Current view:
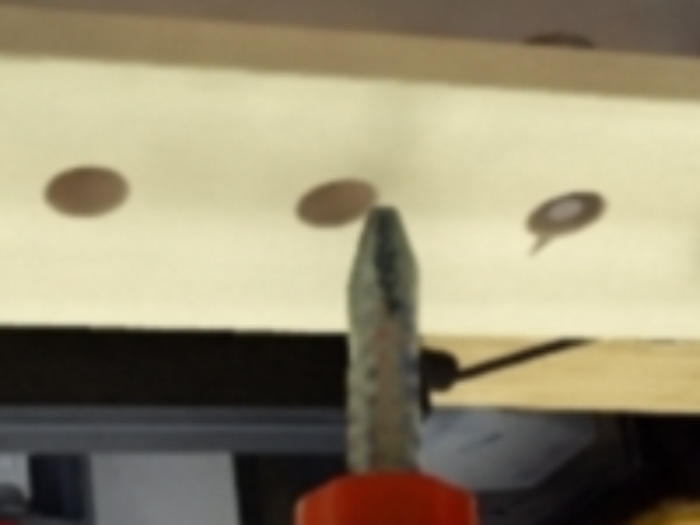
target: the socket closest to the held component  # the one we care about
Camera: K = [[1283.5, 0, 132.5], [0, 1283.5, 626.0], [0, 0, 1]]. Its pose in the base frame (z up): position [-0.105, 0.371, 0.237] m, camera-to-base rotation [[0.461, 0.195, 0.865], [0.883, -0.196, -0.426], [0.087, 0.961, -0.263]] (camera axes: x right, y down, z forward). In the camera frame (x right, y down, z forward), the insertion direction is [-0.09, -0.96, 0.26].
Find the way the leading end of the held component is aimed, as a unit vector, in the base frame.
[0.17, 0.08, -0.98]
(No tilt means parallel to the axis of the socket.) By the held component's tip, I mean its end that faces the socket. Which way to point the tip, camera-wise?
Toward the camera.
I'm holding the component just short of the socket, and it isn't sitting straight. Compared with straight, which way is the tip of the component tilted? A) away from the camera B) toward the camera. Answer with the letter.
A
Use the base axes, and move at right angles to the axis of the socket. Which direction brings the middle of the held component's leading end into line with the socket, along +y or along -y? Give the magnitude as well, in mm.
-y, 6.9 mm
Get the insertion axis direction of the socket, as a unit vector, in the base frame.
[0.00, 0.00, -1.00]
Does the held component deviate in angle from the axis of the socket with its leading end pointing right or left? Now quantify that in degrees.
right, 6.8°
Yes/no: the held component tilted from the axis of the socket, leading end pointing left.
no
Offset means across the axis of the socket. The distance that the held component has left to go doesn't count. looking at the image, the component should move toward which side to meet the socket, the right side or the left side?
the left side
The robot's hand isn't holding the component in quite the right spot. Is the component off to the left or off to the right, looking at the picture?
It's off to the right.
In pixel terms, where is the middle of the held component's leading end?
[382, 213]
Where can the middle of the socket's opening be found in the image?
[337, 205]
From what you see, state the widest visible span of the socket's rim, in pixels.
78 px
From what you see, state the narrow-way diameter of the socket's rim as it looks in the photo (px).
42 px
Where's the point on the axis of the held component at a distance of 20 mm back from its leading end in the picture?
[383, 321]
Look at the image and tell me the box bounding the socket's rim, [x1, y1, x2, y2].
[298, 181, 375, 226]
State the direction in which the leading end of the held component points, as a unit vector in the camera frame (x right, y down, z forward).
[0.07, -0.93, 0.37]
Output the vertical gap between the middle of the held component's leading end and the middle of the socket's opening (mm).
4.1 mm
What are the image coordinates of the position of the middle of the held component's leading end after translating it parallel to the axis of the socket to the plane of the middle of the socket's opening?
[379, 189]
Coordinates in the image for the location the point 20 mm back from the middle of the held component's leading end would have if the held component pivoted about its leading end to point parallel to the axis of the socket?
[400, 329]
